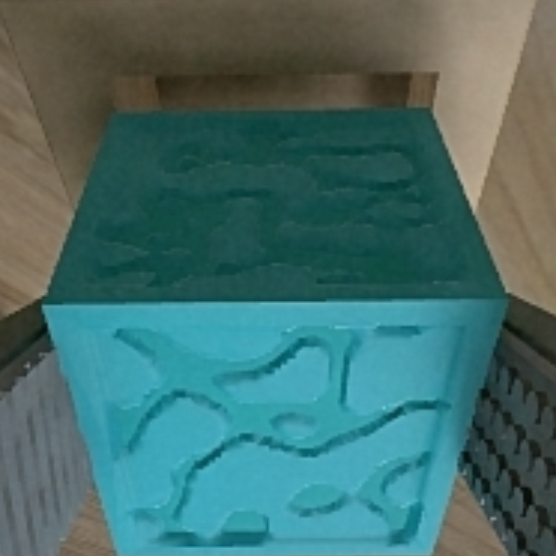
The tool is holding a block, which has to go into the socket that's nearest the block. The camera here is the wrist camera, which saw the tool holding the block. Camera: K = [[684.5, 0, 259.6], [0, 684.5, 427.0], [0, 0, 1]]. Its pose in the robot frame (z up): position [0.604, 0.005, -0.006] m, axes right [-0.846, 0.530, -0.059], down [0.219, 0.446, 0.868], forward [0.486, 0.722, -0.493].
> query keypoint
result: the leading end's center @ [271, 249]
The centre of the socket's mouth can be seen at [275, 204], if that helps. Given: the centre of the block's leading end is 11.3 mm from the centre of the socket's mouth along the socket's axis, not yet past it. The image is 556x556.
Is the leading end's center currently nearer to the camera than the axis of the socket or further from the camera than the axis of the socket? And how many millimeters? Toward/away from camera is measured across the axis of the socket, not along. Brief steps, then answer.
Leading end at [271, 249], socket at [275, 204]
Gap along the axis ≈ 11.3 mm
Pushed straight in, it lands at [274, 205]
Its miss has a component of 1.3 px further from the camera
Scale that way ≈ 4.05 px/mm
Offset = 1.3 / 4.05 = 0.3 mm
=> further, 0.3 mm
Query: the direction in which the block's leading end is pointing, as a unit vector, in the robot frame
[0.17, 0.17, -0.97]
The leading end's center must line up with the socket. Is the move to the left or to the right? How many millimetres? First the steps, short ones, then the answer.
Leading end at [271, 249], socket at [275, 204]
Gap along the axis ≈ 11.3 mm
Pushed straight in, it lands at [274, 205]
Its miss has a component of 1.3 px to the left
Scale that way ≈ 5.22 px/mm
Offset = 1.3 / 5.22 = 0.2 mm
=> right, 0.2 mm
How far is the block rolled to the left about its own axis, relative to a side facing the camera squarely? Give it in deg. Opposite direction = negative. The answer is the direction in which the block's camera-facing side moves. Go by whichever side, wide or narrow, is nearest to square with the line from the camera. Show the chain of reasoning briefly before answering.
Across its leading end, its midline runs from [135, 250] to [407, 247]
Square to the camera, that would run from [135, 252] to [407, 246]
So it's rolled about 1° to the right
=> -1
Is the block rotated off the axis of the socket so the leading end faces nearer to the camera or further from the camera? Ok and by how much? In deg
further, 14°
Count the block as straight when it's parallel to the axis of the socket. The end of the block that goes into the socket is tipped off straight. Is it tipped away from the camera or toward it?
away
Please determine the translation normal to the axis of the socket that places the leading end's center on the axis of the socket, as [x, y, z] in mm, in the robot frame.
[-0.4, -0.1, 0.0]
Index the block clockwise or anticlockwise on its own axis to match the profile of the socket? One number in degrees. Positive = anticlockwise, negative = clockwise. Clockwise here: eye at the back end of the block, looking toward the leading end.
+2
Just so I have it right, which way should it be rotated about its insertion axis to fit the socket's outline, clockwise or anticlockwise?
Anticlockwise
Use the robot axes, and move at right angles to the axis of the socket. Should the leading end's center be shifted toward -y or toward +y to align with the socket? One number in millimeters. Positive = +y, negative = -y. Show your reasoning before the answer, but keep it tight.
Move to the right ≈ 0.2 mm, along [-0.83, 0.56, 0.00]
Move further from the camera ≈ -0.3 mm, along [0.56, 0.83, 0.00]
y: 0.2 × 0.56 + -0.3 × 0.83 = -0.1 mm
=> -0.1
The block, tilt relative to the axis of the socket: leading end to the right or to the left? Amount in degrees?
left, 3°
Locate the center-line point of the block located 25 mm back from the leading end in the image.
[272, 336]
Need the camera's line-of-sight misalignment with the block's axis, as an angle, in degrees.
32°
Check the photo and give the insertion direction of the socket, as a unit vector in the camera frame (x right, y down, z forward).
[0.06, -0.87, 0.49]
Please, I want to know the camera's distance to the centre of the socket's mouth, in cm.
13.8 cm
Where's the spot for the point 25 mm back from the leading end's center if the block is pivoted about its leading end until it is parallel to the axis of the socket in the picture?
[263, 360]
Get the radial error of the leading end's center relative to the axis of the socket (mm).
0.4 mm
